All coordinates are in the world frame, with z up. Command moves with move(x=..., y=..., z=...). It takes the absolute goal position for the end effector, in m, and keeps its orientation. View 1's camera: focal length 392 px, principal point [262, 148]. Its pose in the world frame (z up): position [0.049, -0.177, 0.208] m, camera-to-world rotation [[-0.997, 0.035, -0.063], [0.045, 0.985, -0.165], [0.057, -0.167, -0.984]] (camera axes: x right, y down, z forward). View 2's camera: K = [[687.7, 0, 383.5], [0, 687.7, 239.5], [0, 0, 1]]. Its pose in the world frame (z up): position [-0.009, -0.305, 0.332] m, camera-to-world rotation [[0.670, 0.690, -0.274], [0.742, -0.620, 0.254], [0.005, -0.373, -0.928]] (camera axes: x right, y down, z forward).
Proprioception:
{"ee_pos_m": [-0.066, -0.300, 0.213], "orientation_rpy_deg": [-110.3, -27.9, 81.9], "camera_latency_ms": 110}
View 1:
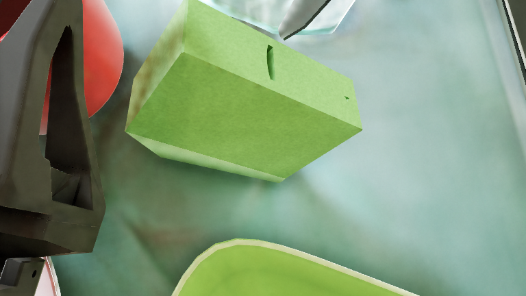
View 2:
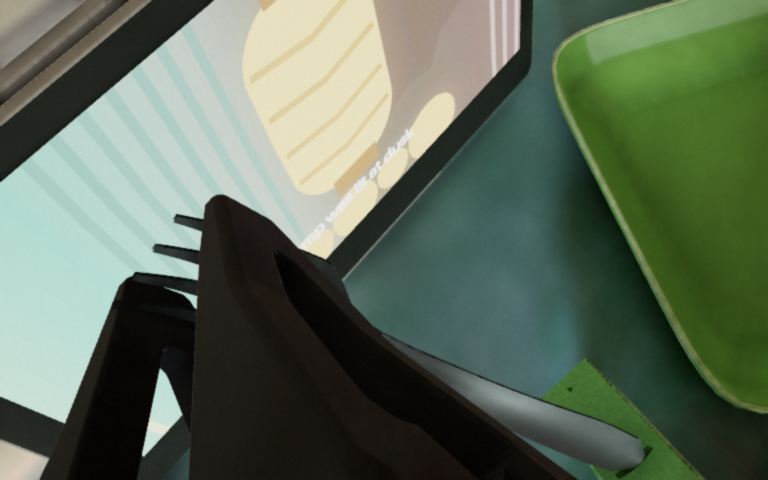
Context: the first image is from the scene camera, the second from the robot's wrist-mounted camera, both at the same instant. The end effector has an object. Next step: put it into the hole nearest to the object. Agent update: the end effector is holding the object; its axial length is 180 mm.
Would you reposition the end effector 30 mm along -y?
move(x=-0.066, y=-0.330, z=0.213)

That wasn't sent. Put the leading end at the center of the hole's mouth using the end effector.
move(x=-0.064, y=-0.297, z=0.198)
